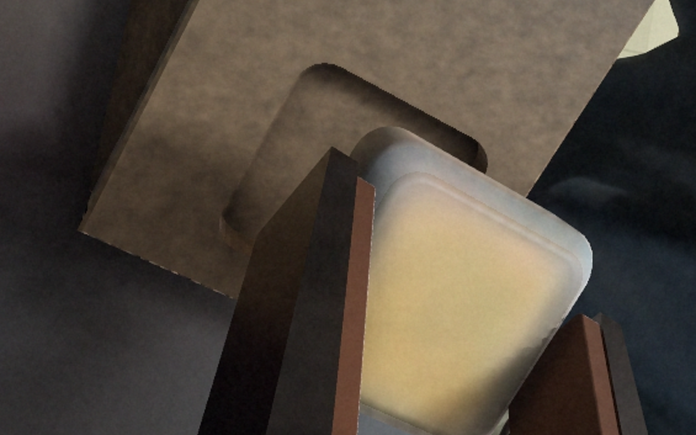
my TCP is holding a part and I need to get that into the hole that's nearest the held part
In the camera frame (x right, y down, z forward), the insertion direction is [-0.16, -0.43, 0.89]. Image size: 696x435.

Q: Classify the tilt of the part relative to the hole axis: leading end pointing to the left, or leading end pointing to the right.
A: left
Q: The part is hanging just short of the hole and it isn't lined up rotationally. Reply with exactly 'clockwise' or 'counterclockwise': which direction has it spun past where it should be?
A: clockwise
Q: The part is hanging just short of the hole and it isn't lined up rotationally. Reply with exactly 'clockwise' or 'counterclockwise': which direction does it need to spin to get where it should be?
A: counterclockwise
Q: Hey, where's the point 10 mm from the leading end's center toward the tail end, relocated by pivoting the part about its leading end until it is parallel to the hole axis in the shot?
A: [427, 315]
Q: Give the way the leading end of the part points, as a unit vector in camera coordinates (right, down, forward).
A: [-0.27, -0.31, 0.91]
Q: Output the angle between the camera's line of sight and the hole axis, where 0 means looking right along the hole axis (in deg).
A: 22°
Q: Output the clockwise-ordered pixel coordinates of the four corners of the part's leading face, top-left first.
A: [374, 108], [578, 228], [452, 431], [242, 336]
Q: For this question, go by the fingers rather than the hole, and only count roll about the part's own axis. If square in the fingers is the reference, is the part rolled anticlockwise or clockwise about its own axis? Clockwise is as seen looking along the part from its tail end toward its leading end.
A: anticlockwise
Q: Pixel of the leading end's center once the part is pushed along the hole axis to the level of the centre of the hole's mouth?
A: [385, 185]
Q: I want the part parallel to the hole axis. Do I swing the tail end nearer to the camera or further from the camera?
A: further
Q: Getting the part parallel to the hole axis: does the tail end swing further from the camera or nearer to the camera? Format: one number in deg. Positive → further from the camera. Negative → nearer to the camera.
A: 5
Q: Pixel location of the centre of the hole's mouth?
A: [354, 195]
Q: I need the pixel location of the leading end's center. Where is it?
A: [415, 280]
